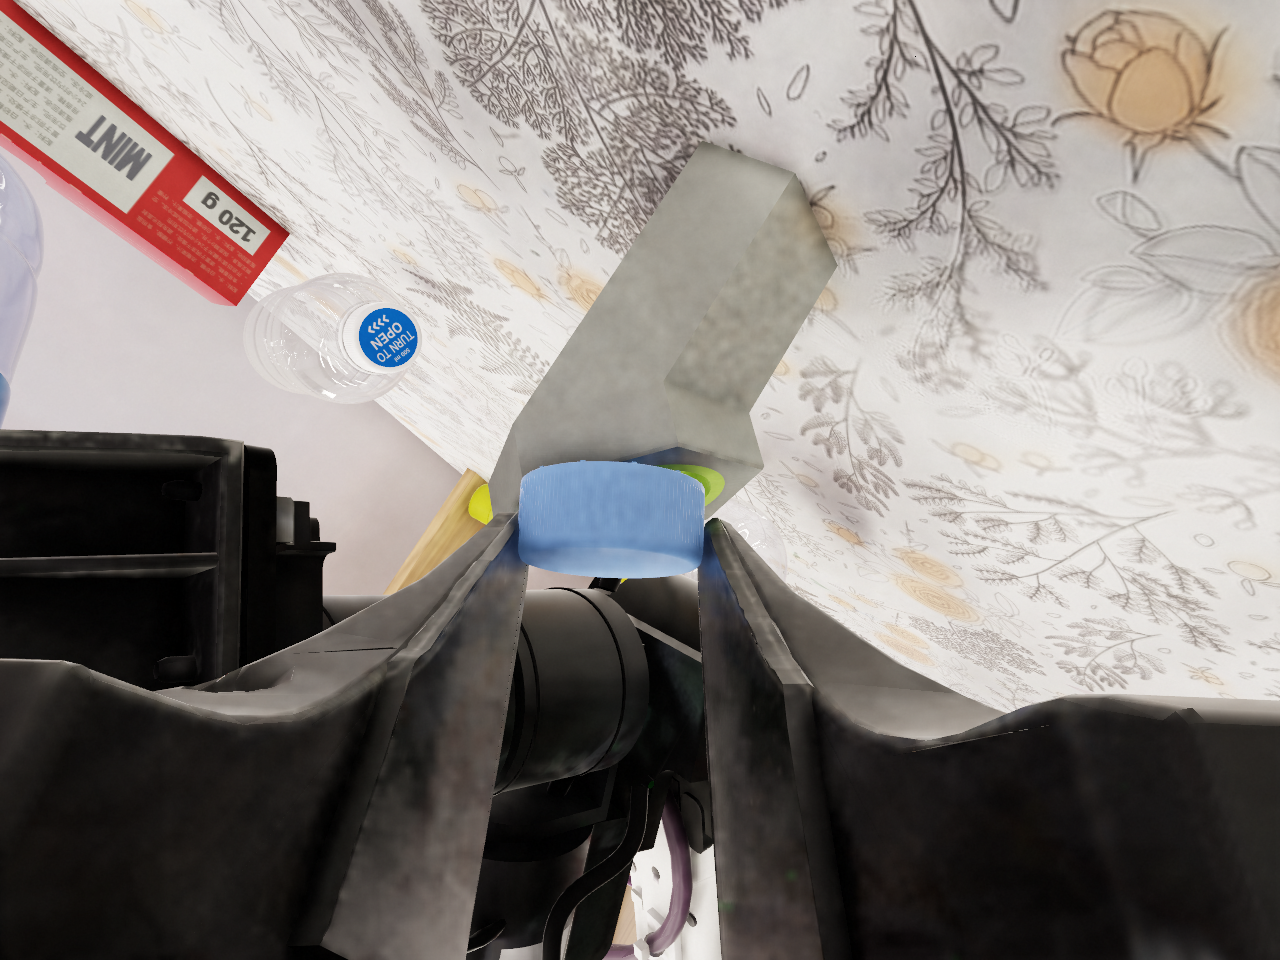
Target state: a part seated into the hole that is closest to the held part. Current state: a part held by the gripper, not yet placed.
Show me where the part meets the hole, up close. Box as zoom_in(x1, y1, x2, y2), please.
zoom_in(370, 180, 820, 630)
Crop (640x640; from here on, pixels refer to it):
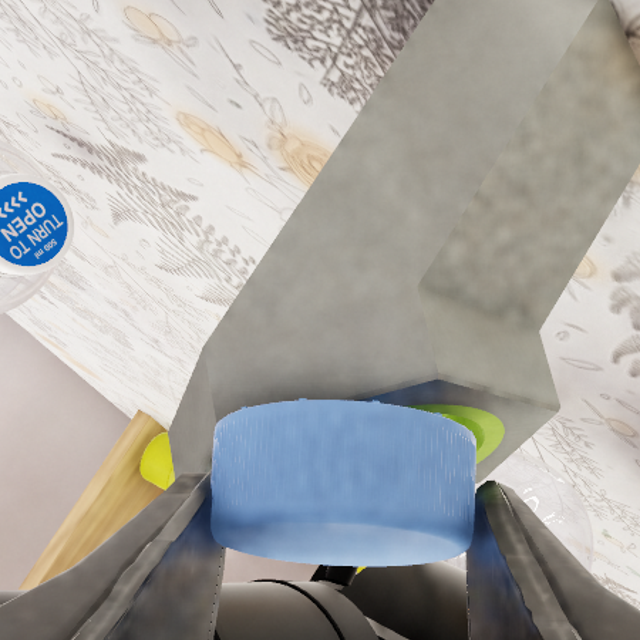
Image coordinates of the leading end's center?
[345, 436]
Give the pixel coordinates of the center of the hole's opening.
[367, 462]
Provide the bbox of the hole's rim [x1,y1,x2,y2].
[248, 413, 484, 504]
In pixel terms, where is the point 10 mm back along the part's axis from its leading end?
[342, 514]
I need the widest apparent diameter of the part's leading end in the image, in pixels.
261 px
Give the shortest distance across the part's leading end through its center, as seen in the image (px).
70 px
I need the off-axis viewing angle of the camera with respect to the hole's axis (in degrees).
72 degrees
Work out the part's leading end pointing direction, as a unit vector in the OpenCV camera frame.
[0.04, -0.96, 0.28]
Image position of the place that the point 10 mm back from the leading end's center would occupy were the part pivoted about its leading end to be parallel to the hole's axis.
[362, 511]
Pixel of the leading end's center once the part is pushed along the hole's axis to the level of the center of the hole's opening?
[339, 406]
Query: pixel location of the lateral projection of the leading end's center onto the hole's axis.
[373, 489]
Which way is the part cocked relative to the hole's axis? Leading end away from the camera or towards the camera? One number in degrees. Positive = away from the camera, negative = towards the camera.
-4
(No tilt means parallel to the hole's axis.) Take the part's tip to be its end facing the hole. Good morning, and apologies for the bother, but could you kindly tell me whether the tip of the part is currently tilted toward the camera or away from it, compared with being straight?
Toward
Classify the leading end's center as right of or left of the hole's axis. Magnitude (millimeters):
left, 2.1 mm
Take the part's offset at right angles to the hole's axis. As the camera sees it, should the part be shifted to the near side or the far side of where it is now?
the far side
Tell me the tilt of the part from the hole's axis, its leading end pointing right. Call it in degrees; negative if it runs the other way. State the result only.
+14
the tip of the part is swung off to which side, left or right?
right
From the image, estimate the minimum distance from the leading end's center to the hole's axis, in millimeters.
24.5 mm
